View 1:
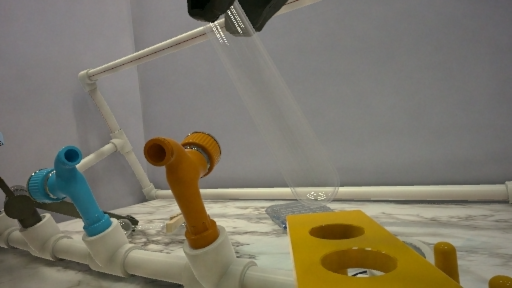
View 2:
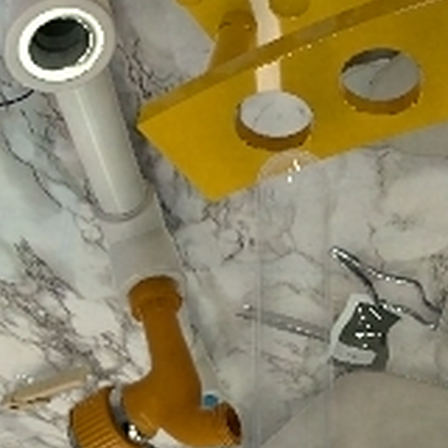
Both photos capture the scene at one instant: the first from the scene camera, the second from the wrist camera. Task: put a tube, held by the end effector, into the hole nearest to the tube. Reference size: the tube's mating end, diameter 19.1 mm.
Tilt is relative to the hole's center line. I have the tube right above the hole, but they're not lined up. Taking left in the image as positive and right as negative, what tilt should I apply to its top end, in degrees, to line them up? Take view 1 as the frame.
-24°
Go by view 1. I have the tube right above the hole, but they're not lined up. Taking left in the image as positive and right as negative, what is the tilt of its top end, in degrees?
24°
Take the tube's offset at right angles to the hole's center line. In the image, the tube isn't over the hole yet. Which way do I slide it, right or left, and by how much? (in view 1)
Right, 2.7 mm
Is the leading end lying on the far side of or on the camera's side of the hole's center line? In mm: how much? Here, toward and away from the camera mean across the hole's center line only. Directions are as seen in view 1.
5.7 mm to the camera's side
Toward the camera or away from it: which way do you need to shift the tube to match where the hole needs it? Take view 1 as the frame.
Away
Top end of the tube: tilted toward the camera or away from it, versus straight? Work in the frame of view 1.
Away
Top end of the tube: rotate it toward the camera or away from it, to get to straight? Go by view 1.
Toward
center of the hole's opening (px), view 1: x=336, y=231
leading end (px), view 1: x=326, y=204
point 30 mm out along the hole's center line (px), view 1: x=329, y=157
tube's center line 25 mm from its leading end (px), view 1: x=295, y=148
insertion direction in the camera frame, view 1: [0.09, 1.00, -0.01]
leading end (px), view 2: x=294, y=153
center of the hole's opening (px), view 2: x=273, y=122
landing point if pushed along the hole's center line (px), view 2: x=296, y=124
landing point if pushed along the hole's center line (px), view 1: x=329, y=235
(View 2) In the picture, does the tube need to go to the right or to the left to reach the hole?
It needs to go to the left.
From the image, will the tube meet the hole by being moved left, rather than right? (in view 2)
Yes
